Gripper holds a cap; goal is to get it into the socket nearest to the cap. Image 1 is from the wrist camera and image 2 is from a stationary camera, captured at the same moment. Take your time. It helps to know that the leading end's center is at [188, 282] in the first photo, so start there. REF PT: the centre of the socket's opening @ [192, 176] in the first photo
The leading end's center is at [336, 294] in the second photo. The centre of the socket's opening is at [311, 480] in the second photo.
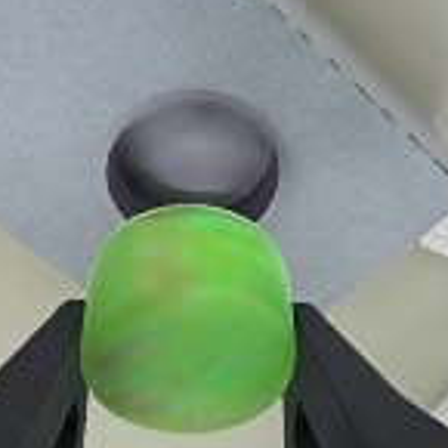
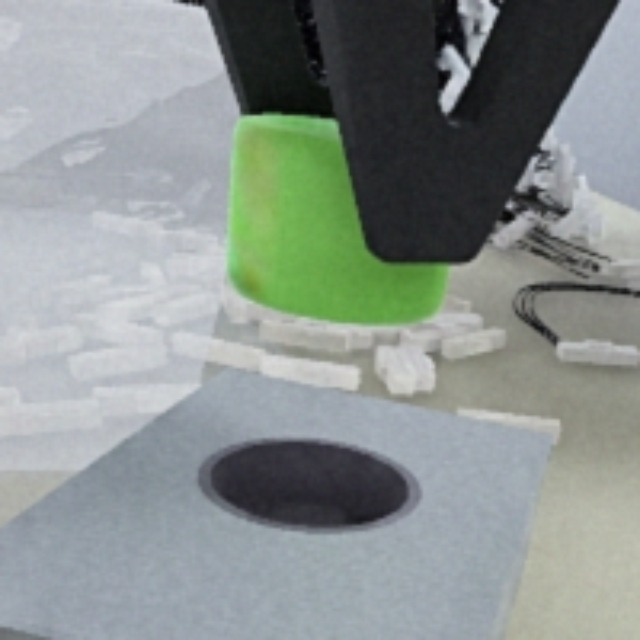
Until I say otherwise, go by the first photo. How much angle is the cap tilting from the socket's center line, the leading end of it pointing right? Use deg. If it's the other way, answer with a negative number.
0
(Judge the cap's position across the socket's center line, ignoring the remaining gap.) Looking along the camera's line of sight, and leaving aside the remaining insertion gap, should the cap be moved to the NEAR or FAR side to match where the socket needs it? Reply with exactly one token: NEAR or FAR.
NEAR
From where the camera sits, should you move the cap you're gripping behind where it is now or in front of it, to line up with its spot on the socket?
In front
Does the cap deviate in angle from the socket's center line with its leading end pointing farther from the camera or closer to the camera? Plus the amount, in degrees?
Closer, 1°
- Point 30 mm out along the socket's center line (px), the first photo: [193, 281]
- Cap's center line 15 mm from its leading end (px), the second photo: [346, 168]
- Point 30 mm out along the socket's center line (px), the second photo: [322, 274]
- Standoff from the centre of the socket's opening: 27.7 mm
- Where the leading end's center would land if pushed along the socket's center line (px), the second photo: [324, 481]
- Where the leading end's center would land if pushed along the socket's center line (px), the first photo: [188, 186]
